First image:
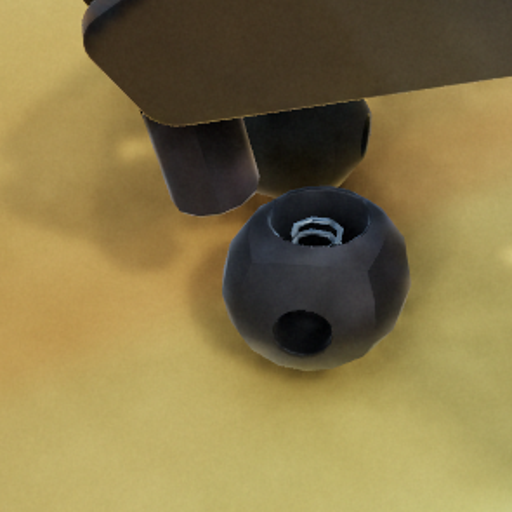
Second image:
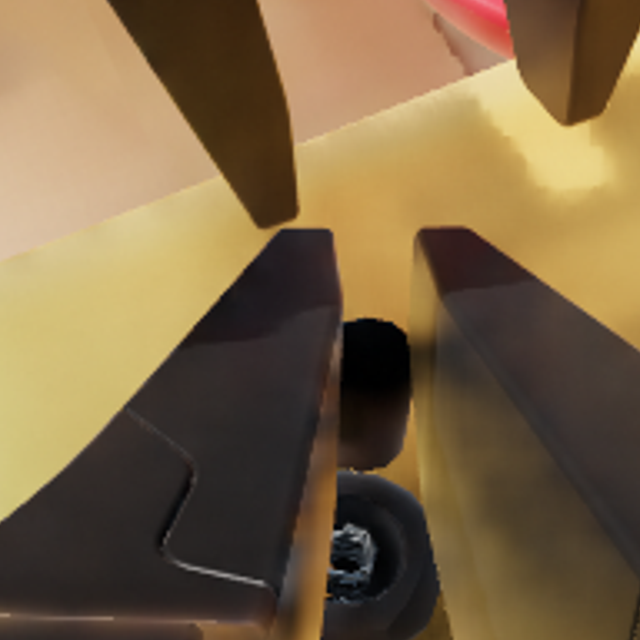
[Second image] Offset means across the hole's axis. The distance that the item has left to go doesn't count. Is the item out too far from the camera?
Yes

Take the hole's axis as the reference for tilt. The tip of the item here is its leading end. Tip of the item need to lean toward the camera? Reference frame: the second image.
No
